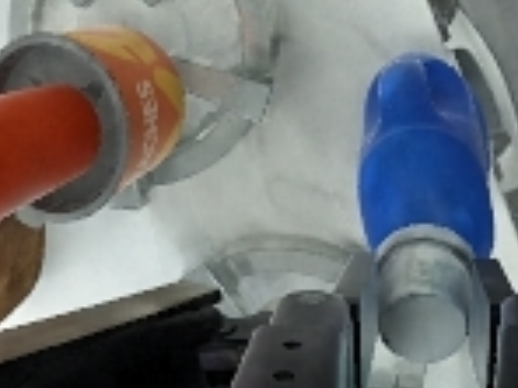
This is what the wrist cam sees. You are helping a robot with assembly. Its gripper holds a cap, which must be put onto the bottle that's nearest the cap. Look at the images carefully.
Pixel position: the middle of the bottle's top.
(424, 229)
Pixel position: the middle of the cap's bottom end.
(424, 270)
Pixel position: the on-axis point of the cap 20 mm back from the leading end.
(423, 318)
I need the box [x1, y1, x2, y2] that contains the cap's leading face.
[372, 223, 477, 313]
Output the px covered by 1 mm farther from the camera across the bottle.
3.3
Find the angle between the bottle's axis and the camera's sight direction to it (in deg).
24°
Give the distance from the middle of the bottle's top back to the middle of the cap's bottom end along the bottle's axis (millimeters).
23.4 mm
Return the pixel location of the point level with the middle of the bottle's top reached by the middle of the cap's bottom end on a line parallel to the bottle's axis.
(424, 230)
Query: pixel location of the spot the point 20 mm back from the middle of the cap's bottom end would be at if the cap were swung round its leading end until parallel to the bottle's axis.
(425, 313)
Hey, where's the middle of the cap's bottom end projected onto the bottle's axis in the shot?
(425, 269)
